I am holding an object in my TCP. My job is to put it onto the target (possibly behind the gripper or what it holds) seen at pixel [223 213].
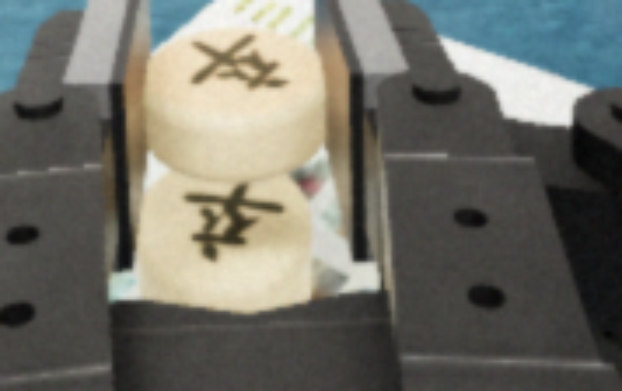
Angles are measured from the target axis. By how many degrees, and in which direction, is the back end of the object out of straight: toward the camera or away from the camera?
11.3°, away from the camera
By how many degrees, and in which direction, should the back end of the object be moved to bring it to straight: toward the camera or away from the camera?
11.3°, toward the camera
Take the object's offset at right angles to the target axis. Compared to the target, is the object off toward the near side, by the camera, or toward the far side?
Toward the near side, 2.2 mm.
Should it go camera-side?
No.
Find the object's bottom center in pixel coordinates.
(236, 132)
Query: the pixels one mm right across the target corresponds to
7.0
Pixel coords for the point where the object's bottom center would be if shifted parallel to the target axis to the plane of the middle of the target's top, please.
(238, 225)
